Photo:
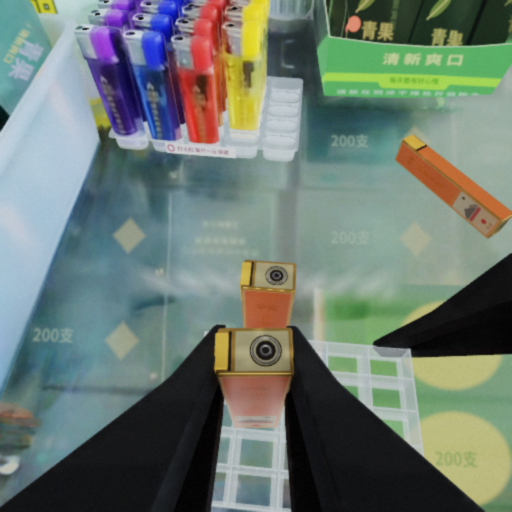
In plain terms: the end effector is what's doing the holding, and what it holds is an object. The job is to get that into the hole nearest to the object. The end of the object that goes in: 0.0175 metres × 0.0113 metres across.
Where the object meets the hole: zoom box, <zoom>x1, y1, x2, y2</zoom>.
<zoom>180, 330, 320, 470</zoom>
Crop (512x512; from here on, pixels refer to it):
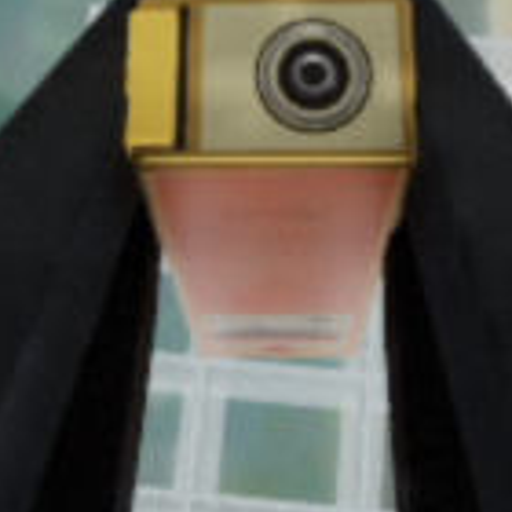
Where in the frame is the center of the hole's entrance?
(291, 305)
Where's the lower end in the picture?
(277, 303)
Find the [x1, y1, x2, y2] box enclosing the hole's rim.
[206, 240, 373, 372]
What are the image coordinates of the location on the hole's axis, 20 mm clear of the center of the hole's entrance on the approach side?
(294, 261)
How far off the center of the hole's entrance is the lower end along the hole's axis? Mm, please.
Hard to tell from nearly end-on: roughly 5 to 24 mm. A side view would settle it.
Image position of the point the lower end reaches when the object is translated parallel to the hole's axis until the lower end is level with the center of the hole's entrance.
(277, 327)
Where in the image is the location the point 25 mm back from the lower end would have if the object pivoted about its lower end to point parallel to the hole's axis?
(279, 243)
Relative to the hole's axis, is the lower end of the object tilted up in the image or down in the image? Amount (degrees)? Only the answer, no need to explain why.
3 degrees up
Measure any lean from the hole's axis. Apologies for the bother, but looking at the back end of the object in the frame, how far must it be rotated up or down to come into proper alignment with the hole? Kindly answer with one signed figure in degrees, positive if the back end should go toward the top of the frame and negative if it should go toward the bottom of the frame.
+3°
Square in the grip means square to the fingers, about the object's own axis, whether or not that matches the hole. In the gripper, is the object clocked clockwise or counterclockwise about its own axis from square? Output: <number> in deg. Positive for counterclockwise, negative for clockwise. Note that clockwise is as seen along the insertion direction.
+2
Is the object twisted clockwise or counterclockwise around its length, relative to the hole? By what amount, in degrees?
6 degrees counterclockwise
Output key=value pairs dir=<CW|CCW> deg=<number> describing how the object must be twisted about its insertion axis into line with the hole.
dir=CW deg=6
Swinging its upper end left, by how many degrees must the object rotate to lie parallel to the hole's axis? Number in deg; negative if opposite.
0
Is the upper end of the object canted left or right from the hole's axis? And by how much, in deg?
0 degrees
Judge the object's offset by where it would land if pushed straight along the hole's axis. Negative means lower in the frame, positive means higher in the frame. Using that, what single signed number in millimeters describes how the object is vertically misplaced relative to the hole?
-2.5 mm
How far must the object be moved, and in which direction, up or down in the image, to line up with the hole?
2.5 mm up
